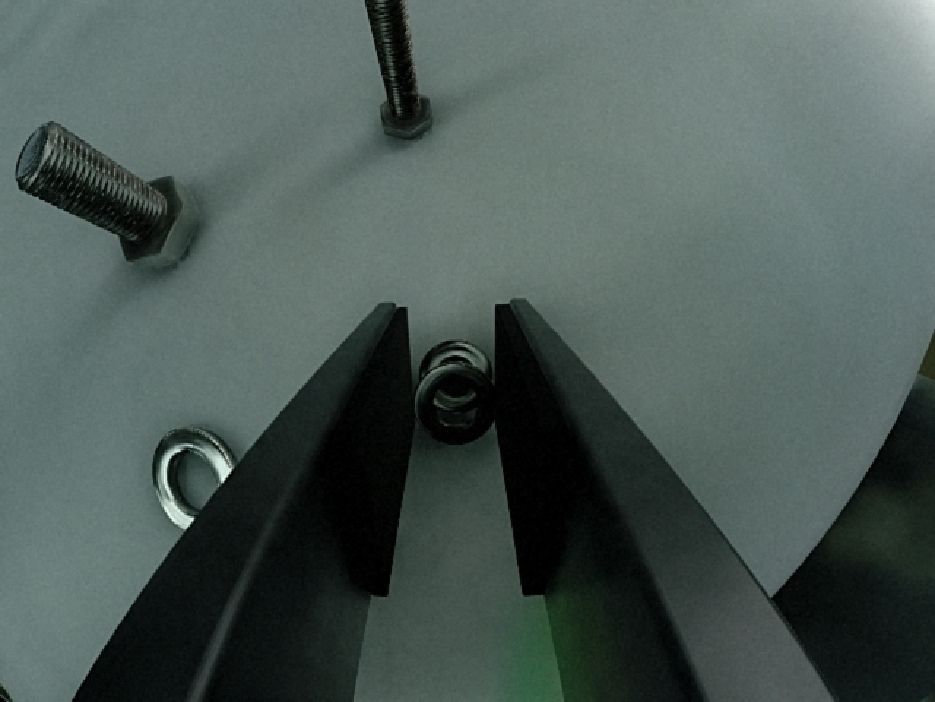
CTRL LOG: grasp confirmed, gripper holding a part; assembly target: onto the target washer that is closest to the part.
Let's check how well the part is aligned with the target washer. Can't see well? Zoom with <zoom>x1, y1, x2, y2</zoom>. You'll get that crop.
<zoom>340, 320, 550, 530</zoom>
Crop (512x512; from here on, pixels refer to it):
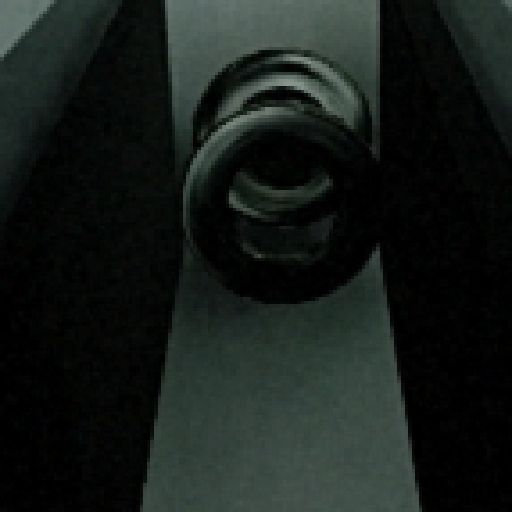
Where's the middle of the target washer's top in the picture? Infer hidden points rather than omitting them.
(283, 137)
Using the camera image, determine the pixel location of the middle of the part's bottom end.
(282, 202)
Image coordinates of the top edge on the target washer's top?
(283, 46)
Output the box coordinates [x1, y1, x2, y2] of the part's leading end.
[180, 100, 384, 299]
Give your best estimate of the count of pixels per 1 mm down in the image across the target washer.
9.3
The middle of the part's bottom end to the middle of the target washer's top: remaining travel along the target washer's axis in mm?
Hard to tell from nearly end-on: probably 4 to 16 mm. A look from the side would help.
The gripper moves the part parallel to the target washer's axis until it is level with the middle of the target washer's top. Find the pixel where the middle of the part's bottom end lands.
(283, 195)
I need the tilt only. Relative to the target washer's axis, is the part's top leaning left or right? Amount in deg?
Hard to tell from this view: probably between 22° left and 23° right. A closer look or another angle would help.
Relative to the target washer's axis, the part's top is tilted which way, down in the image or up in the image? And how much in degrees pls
Unclear from this view: probably between 19° up and 26° down. I'd look again from closer, or from another side.
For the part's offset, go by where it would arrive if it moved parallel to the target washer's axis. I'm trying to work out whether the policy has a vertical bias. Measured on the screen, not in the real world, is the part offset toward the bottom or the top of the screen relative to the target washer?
Bottom
